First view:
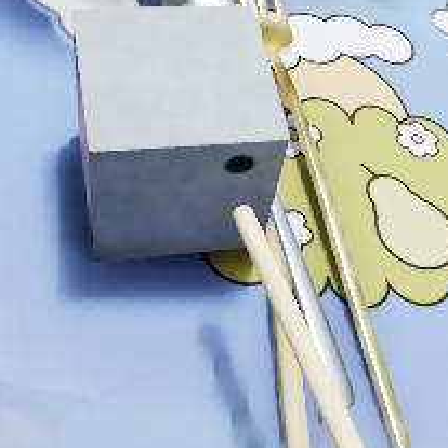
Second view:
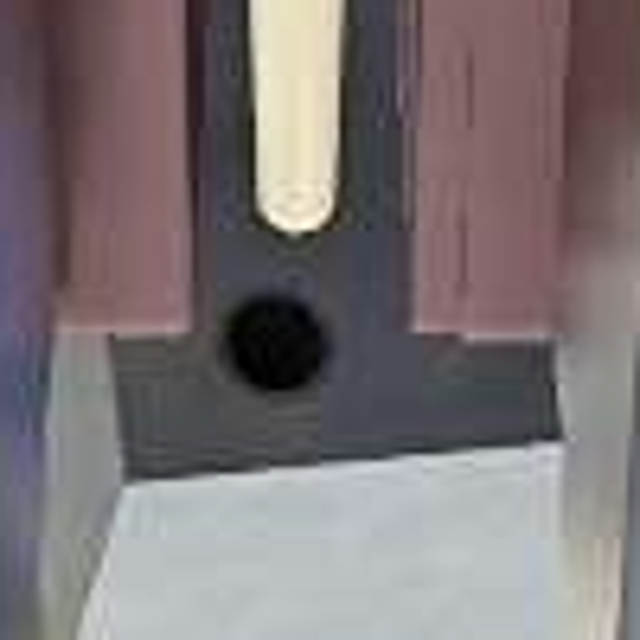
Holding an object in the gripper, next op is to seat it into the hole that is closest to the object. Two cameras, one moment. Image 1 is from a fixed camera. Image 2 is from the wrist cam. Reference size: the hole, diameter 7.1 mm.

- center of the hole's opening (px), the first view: [239, 164]
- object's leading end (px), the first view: [240, 210]
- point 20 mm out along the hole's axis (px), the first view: [254, 228]
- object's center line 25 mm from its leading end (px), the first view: [277, 289]
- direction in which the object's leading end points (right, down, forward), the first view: [-0.39, -0.78, 0.48]
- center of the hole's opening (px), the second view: [276, 343]
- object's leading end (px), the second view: [296, 199]
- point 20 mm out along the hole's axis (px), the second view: [323, 219]
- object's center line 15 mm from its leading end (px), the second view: [296, 108]
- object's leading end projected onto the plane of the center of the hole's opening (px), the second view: [273, 263]
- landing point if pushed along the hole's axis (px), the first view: [233, 178]

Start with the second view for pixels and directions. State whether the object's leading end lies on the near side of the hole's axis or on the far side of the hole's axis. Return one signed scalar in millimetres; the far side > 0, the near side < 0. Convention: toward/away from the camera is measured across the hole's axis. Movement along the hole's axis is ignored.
5.8

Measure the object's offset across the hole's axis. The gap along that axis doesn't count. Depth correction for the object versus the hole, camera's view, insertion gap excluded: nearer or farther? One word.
nearer

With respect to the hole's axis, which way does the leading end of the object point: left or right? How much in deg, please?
7.6° right

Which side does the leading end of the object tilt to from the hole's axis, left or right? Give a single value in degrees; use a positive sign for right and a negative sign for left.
7.6

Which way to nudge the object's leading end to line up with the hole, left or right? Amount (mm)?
2.2 mm right

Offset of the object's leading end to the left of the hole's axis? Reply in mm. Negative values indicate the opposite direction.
2.2

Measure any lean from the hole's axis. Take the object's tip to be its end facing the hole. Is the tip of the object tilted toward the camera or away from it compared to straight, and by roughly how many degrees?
Away from the camera, 6.3°

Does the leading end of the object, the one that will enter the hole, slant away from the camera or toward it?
away
